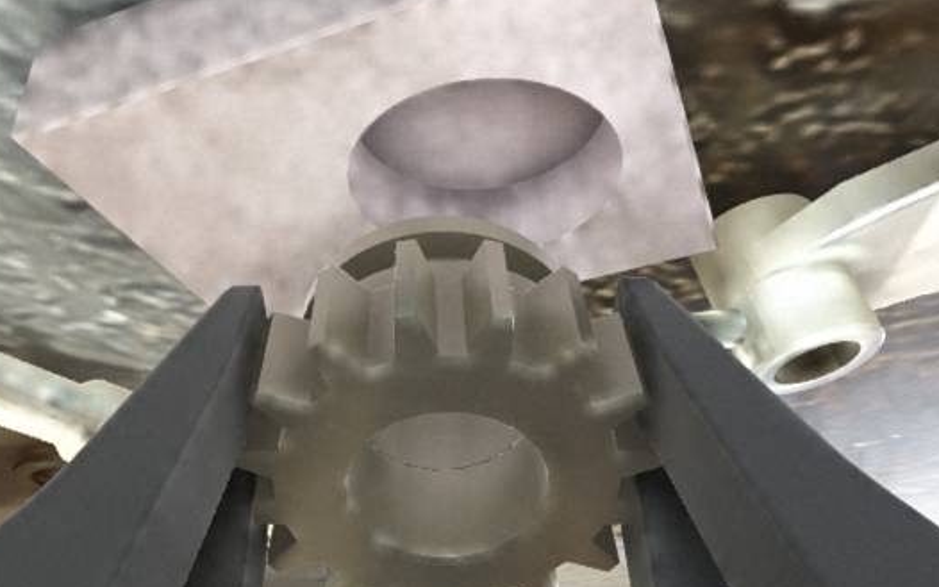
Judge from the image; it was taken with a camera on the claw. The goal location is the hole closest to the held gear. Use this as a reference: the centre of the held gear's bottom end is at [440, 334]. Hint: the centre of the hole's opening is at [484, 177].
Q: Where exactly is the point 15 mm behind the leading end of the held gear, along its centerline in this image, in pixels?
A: [445, 432]
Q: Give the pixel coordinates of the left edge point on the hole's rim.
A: [348, 185]
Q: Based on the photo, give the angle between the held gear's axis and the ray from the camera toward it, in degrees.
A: 38°
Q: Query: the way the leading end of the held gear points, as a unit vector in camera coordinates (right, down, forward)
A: [-0.02, -0.54, 0.84]
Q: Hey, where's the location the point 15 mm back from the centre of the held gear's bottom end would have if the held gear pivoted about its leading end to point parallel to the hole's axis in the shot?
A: [446, 466]
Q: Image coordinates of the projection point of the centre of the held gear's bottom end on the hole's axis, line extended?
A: [494, 300]
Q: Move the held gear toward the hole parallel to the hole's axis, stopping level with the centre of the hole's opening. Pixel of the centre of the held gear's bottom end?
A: [435, 214]
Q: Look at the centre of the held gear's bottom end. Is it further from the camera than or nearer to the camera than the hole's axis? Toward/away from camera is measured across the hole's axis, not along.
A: Further
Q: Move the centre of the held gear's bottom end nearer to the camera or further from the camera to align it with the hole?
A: Nearer
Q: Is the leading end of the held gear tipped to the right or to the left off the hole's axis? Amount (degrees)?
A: Left, 1°
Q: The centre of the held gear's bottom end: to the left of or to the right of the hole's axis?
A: Left
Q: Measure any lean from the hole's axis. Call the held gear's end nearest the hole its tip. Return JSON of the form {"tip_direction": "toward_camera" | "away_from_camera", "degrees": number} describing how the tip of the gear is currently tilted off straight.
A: {"tip_direction": "away_from_camera", "degrees": 22}
